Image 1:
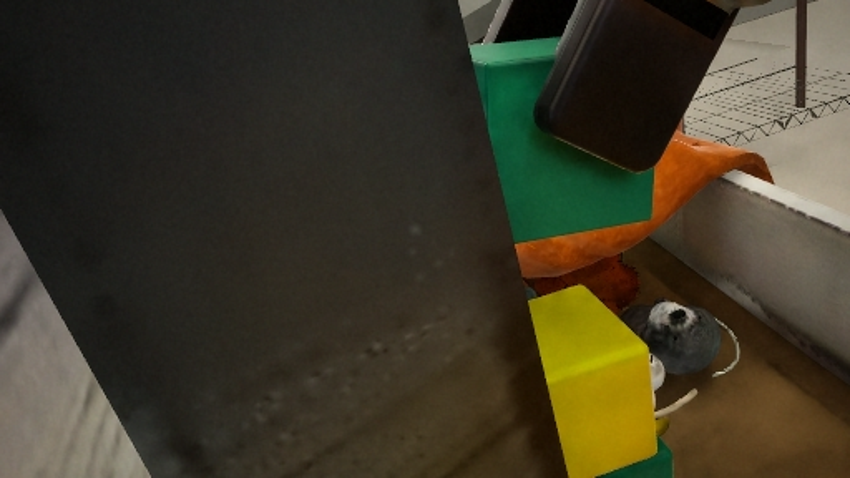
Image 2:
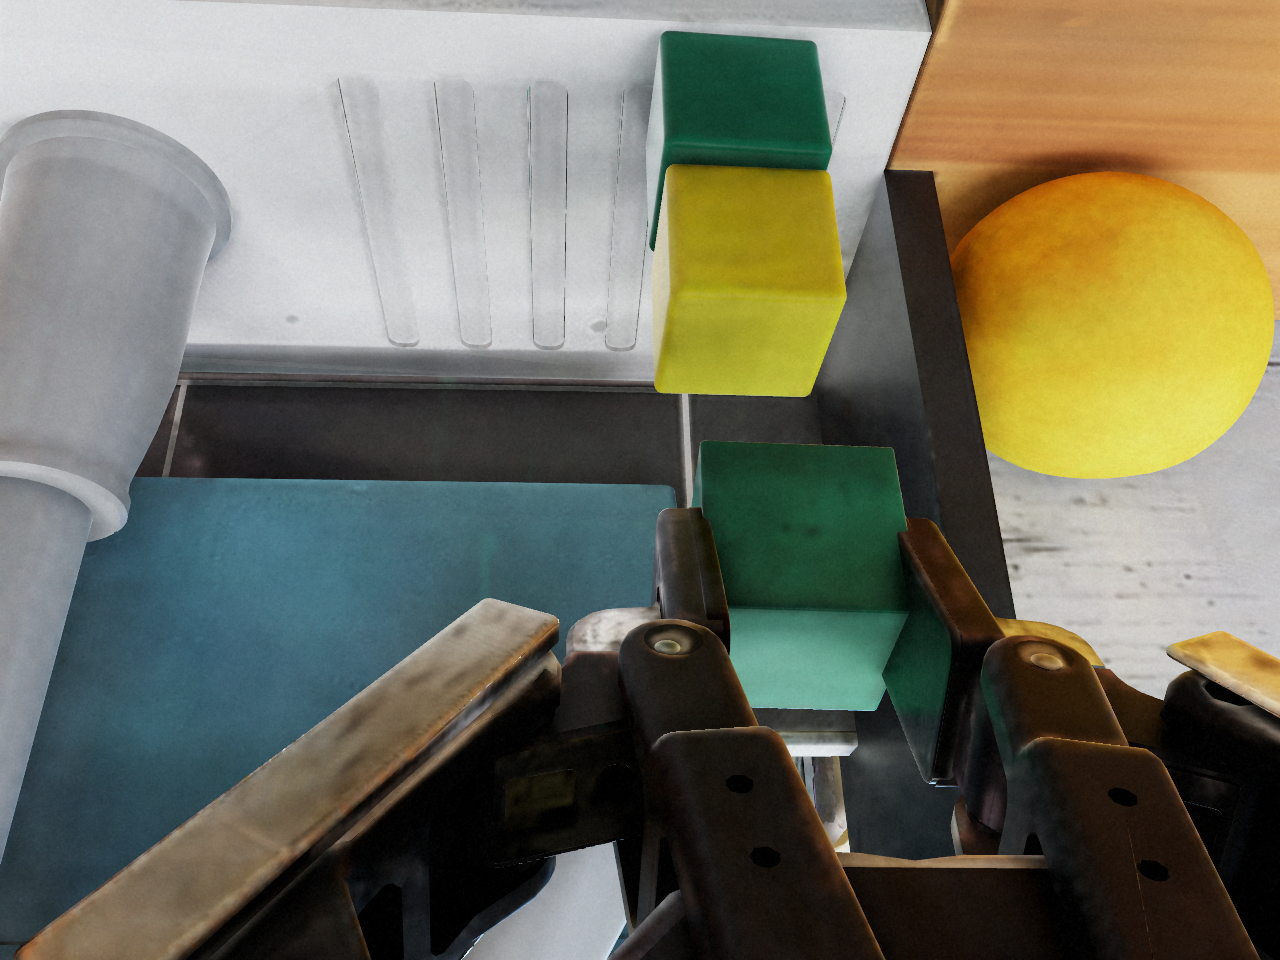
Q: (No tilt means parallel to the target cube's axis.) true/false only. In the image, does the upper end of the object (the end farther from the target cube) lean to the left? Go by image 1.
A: false
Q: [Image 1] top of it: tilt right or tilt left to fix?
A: left
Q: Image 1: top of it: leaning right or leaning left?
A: right
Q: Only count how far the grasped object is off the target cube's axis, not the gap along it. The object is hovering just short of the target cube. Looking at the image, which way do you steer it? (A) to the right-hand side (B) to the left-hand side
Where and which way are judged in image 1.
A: B
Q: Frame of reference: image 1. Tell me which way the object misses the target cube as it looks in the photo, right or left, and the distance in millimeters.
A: Right, 2.0 millimeters
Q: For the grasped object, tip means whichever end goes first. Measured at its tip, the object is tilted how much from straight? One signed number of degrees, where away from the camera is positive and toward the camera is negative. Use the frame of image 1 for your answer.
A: -5°
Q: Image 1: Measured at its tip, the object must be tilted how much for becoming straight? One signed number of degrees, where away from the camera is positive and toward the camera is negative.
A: +5°
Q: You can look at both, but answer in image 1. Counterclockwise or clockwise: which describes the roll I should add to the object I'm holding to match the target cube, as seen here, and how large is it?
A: Clockwise, 2°.
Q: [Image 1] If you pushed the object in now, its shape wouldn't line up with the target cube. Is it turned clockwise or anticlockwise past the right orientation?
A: It's turned anticlockwise past it.
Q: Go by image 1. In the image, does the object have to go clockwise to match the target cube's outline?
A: Yes.
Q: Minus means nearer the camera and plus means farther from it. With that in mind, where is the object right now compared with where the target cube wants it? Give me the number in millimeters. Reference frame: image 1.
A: -3.5 mm
